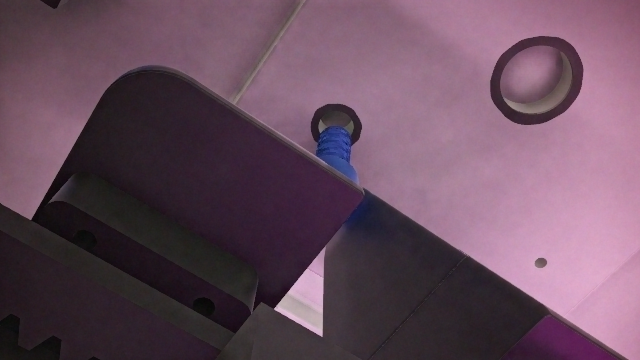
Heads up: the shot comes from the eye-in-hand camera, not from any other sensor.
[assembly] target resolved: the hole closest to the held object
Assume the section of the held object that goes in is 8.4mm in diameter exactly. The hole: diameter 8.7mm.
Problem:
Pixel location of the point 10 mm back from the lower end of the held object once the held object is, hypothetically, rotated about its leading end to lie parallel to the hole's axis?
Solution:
(334, 157)

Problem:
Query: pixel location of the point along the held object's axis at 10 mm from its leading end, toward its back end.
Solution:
(333, 159)

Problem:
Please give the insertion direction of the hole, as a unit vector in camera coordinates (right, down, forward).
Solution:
[0.03, -0.45, 0.89]

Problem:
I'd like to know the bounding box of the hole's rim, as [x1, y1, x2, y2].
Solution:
[318, 111, 353, 143]

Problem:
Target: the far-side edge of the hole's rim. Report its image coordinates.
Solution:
(335, 144)

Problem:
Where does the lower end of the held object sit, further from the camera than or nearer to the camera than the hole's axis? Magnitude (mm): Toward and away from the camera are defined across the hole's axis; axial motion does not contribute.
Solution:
Further, 3.0 mm

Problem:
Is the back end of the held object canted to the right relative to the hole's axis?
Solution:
No

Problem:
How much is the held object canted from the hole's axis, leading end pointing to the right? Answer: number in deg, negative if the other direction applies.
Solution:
+1.9

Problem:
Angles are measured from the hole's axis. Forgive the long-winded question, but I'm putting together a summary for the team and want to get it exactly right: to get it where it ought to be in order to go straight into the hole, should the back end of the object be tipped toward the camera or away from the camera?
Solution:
Toward

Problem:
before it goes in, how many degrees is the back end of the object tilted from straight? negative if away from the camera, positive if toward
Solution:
-4.3°

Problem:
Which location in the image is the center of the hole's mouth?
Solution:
(336, 127)

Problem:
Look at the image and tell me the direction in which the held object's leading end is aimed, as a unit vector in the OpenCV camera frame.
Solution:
[0.07, -0.51, 0.86]

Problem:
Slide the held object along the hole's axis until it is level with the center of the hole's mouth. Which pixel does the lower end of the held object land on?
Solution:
(335, 138)

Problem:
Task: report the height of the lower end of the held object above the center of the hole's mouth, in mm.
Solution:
1.1 mm
